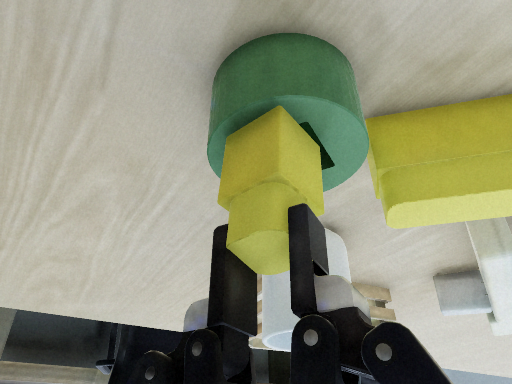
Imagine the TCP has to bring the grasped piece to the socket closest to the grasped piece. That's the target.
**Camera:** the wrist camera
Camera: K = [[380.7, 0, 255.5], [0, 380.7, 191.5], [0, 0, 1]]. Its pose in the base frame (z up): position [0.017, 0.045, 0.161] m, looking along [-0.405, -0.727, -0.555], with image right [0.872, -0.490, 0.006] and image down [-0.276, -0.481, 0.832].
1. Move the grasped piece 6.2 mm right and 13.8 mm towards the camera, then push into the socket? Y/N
No. That move goes the wrong way. Swing the grasped piece's back end 3° right and 6° away from the camera, pivoting on its leading end. Turn it 11° clockwise, as seen from its back end. Move the grasped piece 6.2 mm right and 13.8 mm away from the camera. Then guide it straight in.
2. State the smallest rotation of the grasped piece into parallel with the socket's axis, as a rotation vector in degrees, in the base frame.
[6, 0, 0]
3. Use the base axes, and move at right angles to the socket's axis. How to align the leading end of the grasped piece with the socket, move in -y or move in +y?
-y
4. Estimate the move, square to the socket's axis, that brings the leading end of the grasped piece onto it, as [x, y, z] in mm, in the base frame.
[-0.1, -15.2, 0.0]
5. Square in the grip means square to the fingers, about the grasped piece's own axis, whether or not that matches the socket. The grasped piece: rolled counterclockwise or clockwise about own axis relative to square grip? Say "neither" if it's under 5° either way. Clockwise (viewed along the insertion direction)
Counterclockwise
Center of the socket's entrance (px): (287, 157)
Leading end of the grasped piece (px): (273, 142)
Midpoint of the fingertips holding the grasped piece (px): (268, 225)
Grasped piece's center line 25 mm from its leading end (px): (271, 183)
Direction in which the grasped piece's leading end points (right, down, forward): [0.05, -0.77, 0.63]
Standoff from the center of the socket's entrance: 2.0 mm
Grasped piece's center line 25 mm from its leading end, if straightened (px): (275, 187)
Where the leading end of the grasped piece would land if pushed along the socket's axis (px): (273, 139)
